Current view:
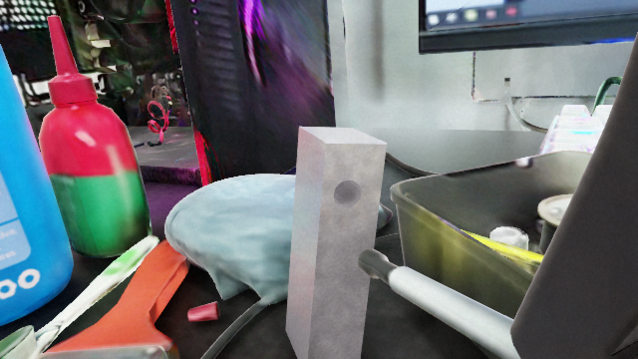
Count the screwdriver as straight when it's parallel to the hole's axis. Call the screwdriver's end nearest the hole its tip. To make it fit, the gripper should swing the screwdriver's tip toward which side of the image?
Right

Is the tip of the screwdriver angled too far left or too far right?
Too far left

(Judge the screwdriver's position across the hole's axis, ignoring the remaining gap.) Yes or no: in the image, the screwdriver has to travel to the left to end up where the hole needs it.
No

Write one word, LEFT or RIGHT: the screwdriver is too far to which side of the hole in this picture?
LEFT

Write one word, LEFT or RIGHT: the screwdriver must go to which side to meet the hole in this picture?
RIGHT

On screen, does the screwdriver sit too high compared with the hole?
No

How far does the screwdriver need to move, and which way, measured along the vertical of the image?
8.1 mm toward the top

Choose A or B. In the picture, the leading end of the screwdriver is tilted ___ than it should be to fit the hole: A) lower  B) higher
A
